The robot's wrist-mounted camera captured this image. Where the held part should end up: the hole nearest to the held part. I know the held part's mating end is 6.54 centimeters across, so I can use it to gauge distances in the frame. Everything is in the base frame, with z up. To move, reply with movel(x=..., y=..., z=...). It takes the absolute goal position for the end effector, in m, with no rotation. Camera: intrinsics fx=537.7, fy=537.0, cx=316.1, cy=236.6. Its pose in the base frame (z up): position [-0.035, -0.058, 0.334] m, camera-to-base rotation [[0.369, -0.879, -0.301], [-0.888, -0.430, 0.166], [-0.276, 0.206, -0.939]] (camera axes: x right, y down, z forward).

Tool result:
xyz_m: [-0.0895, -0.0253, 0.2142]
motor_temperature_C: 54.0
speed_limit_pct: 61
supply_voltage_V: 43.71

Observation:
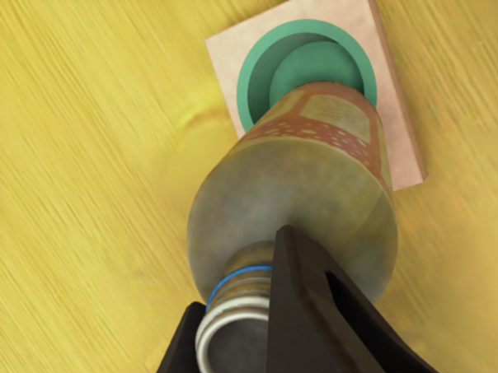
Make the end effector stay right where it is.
movel(x=-0.0895, y=-0.0253, z=0.2142)
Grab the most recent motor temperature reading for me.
54.0 C
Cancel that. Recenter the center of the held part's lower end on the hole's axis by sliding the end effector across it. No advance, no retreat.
movel(x=-0.0727, y=-0.0026, z=0.2142)
